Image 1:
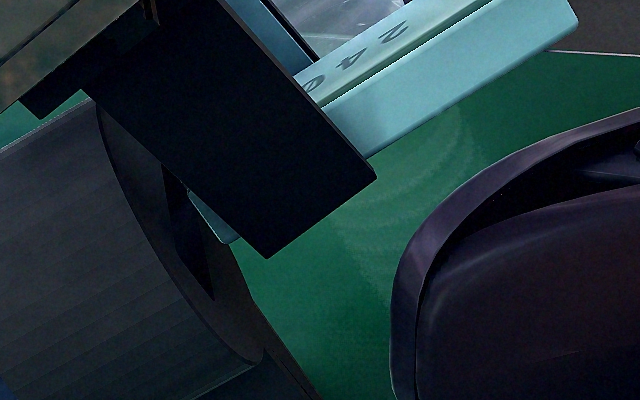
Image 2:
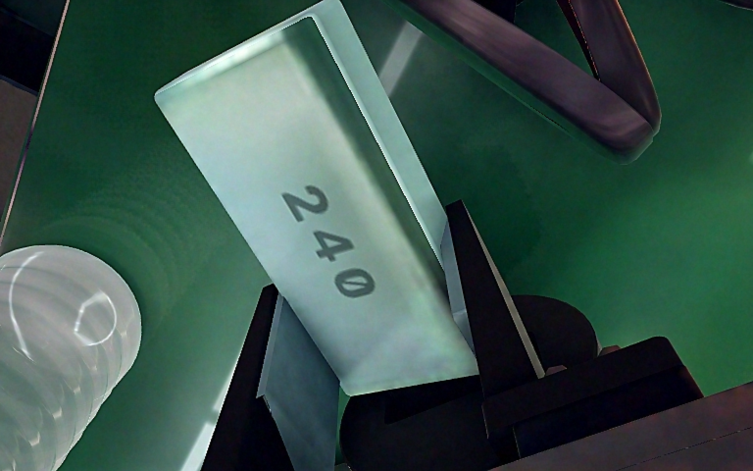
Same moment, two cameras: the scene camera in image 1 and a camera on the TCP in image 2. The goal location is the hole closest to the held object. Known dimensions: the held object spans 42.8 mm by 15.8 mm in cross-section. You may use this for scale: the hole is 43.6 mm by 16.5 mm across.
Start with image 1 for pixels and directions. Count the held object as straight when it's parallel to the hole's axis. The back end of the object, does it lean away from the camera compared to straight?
No
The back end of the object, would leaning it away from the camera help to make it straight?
Yes
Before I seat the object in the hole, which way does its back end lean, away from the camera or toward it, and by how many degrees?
Toward the camera, by 3 degrees.
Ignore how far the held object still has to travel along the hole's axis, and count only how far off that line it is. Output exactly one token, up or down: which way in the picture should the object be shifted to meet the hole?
down
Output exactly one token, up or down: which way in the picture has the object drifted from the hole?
up
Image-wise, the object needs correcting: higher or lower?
Lower
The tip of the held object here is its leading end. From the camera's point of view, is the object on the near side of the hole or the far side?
The far side.
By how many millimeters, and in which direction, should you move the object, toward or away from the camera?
4.6 mm toward the camera
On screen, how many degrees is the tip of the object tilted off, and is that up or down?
2°, down
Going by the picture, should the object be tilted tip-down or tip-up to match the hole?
tip-up
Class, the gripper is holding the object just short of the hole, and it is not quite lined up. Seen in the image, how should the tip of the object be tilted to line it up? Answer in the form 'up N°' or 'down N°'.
up 2°
